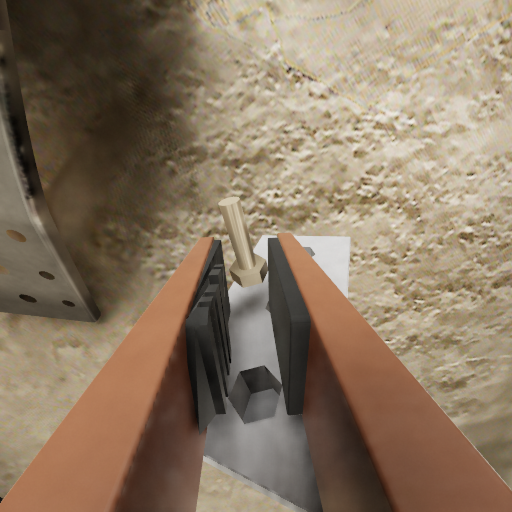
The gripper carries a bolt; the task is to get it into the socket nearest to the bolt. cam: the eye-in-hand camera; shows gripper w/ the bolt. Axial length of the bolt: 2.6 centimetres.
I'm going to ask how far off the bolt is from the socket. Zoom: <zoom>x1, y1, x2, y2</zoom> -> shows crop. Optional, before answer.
<zoom>160, 150, 350, 340</zoom>
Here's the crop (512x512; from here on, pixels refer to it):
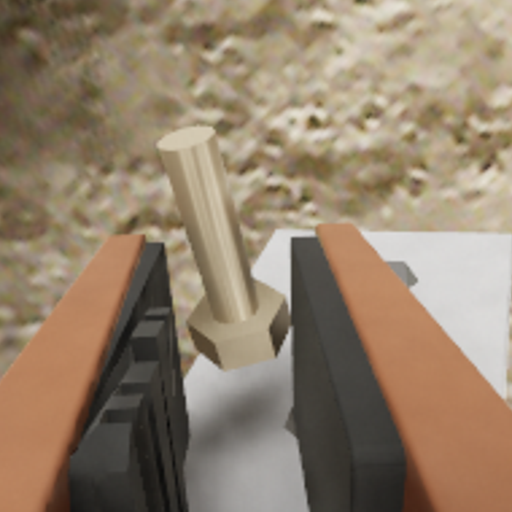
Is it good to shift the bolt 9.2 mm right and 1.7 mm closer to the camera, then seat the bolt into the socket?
Yes. It's already straight, so go ahead.
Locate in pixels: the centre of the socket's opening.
(336, 413)
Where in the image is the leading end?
(244, 336)
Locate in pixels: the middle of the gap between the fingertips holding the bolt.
(237, 336)
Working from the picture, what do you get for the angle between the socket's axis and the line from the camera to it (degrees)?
40.9°
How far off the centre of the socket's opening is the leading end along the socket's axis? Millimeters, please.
15.9 mm
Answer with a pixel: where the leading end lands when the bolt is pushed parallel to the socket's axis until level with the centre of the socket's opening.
(269, 420)
